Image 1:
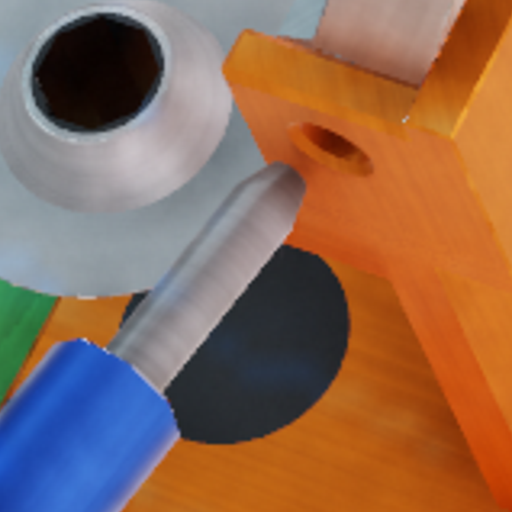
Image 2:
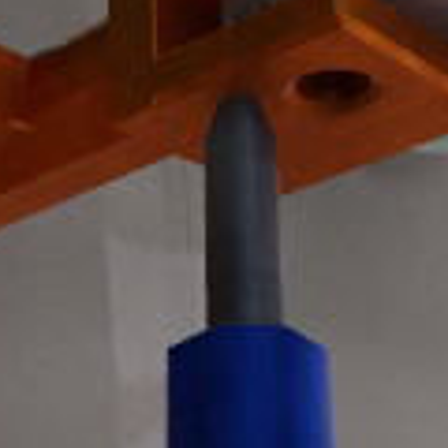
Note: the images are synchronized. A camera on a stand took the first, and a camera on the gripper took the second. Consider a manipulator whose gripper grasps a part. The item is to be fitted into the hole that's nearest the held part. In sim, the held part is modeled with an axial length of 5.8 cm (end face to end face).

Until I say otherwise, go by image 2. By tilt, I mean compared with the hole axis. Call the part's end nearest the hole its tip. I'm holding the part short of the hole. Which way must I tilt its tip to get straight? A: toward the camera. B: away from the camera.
A
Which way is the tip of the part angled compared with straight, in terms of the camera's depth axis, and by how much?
Away from the camera, 11.6°
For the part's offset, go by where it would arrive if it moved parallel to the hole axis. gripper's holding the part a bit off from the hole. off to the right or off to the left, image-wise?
to the left
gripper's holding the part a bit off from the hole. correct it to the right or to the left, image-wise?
to the right
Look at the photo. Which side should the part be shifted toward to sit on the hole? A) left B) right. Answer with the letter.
B
